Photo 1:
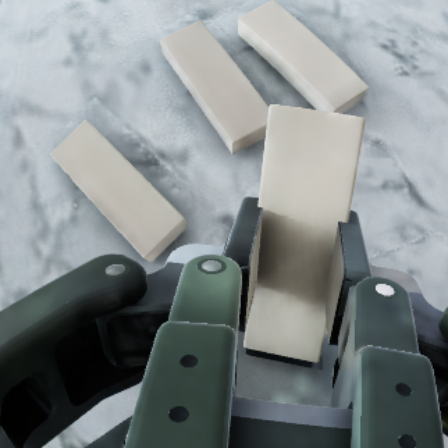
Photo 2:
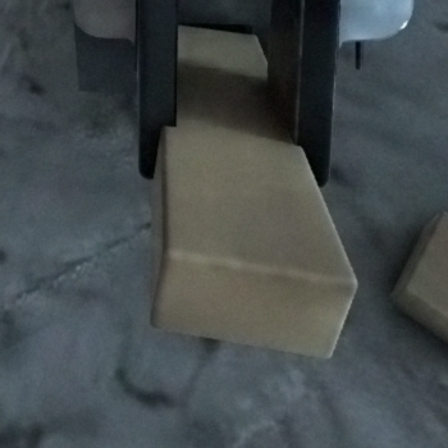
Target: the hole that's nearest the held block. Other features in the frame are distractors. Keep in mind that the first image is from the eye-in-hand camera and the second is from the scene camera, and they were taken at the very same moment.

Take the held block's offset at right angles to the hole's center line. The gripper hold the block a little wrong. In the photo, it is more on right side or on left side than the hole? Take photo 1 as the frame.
Left side

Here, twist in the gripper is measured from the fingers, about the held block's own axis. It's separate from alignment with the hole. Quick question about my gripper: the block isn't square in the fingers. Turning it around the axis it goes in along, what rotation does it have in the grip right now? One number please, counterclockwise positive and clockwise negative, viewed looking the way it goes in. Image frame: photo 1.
-7.9°

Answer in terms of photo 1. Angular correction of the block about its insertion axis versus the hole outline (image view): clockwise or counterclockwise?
counterclockwise

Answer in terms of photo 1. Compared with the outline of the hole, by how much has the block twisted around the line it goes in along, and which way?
Clockwise, 9.2°.

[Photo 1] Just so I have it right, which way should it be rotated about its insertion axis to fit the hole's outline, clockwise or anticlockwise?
Anticlockwise

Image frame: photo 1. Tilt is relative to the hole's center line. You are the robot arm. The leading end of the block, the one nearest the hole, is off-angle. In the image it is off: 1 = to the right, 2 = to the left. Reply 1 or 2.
1

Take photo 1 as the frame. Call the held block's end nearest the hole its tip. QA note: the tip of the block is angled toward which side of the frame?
Right
